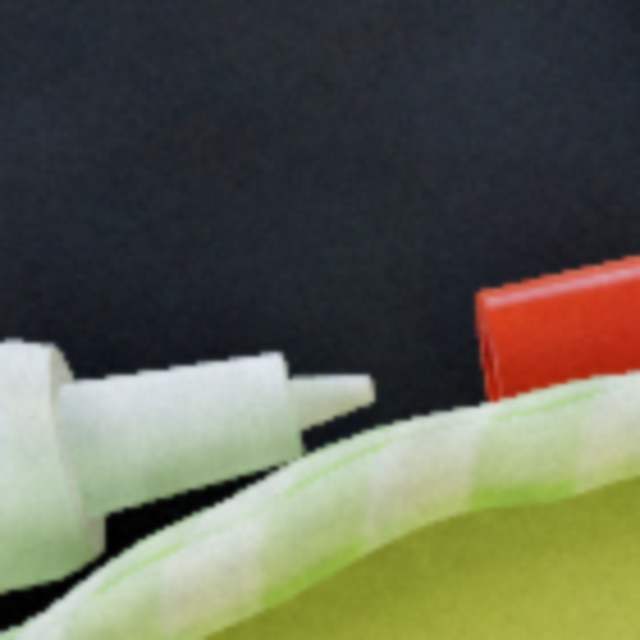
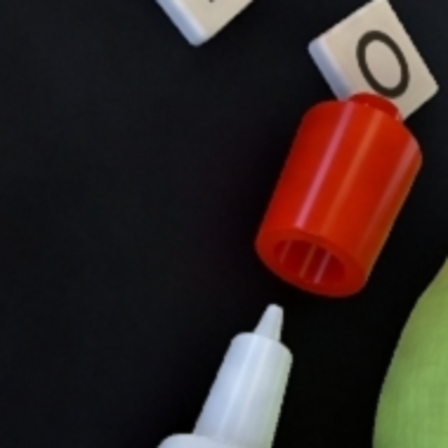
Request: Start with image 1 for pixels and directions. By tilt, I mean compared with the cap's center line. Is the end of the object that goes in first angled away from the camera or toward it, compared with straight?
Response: away
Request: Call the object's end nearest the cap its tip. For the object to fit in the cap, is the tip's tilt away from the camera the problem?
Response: Yes
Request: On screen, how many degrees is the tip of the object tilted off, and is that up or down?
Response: 2°, up
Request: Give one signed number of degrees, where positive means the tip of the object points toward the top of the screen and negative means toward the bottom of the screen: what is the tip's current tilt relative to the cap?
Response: 2
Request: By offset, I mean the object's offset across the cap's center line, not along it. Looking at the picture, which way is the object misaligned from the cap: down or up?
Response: Up
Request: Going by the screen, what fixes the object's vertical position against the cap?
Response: Bring it lower
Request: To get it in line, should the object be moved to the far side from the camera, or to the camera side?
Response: To the camera side, 0.6 mm.
